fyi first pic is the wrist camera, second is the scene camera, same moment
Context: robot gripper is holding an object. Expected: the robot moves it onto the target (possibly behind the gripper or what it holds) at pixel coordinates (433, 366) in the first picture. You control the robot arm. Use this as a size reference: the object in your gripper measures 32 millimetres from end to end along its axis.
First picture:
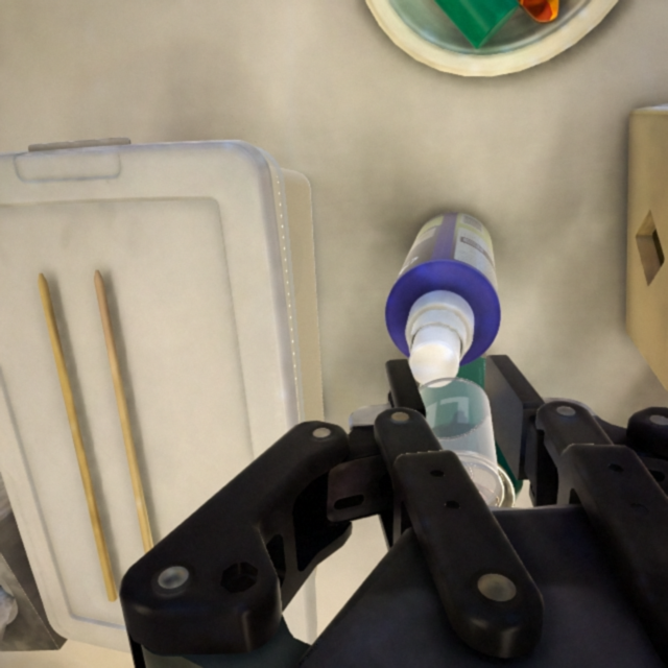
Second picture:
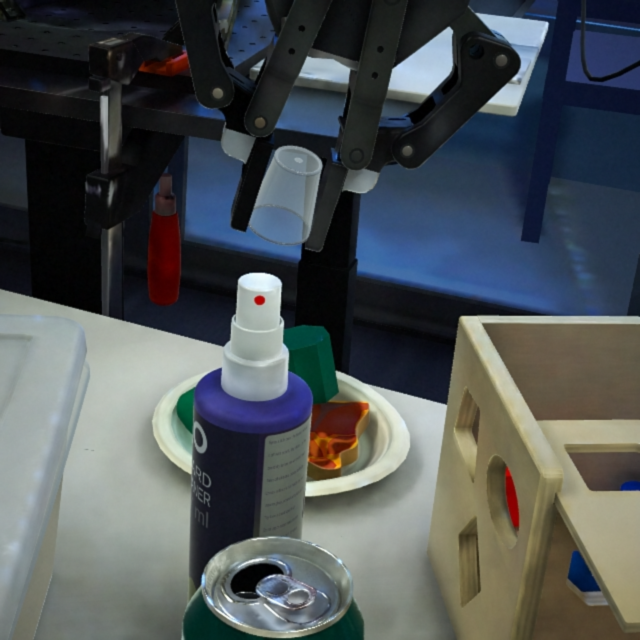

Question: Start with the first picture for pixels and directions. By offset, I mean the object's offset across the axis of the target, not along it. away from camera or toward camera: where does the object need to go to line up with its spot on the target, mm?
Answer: toward camera, 2.1 mm
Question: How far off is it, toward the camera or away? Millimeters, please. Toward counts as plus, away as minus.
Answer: -2.1 mm
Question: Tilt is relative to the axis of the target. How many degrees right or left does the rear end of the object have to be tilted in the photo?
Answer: 12° left.
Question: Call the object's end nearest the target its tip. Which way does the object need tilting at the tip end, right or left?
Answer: Right
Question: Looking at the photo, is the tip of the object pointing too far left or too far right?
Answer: It's pointing too far left.
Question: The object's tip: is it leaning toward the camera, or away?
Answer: toward
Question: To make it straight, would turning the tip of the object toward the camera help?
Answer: No
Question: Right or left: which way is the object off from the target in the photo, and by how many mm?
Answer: Right, 6.1 mm
